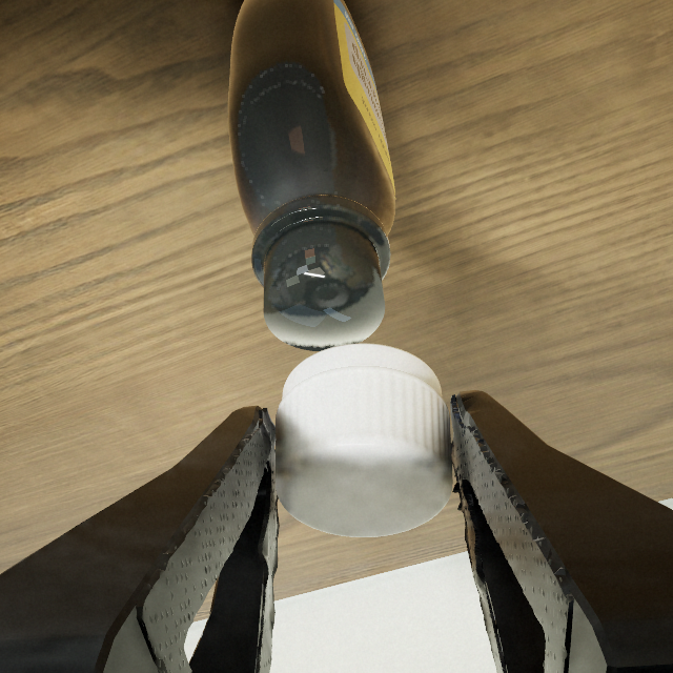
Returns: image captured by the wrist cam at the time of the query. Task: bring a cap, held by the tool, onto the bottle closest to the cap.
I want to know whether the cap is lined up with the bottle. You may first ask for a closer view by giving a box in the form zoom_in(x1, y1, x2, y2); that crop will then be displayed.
zoom_in(80, 140, 480, 540)
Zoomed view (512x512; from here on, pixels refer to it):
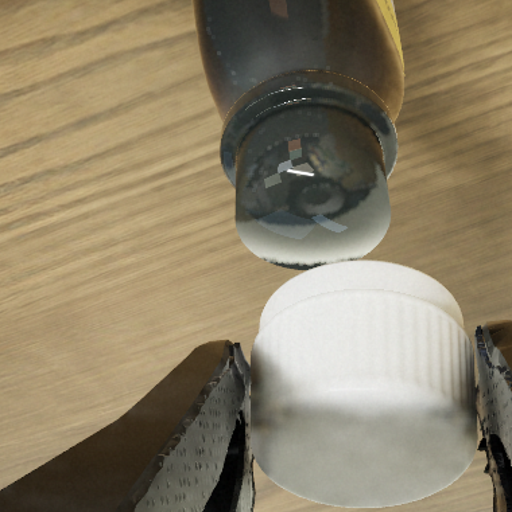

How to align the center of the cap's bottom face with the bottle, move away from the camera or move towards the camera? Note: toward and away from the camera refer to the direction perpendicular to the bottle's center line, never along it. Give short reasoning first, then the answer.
Leading end at [361, 327], bottle at [313, 219]
Gap along the axis ≈ 19.6 mm
Pushed straight on, it lands at [351, 228]
Its miss has a component of 11.9 px away from the camera
Scale that way ≈ 4.46 px/mm
Offset = 11.9 / 4.46 = 2.7 mm
Answer: Towards

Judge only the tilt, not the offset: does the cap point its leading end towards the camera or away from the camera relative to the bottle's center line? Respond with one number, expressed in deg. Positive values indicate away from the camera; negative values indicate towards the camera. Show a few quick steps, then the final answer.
If it were straight, the cap would be seen about 52° from end-on
It's seen about 51° from end-on
Its back end leans 52 - 51 = 1° towards the camera, so its leading end points away from the camera
Answer: +1

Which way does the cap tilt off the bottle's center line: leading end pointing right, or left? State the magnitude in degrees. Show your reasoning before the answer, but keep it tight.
Leading end at [361, 327]
20 mm back along its center line: [363, 447]
If it were straight, that would be at [373, 449]
The difference has a component of 9.5 px left
At about 7.76 px/mm, that's 9.5 / 7.76 = 1.2 mm
Its back end leans asin(1.2 / 20) = 3° that way, so its leading end points right
Answer: Right, 3°
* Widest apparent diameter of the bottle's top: 157 px
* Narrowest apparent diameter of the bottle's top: 108 px
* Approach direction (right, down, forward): [-0.05, -0.74, 0.67]
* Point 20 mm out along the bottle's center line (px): [319, 321]
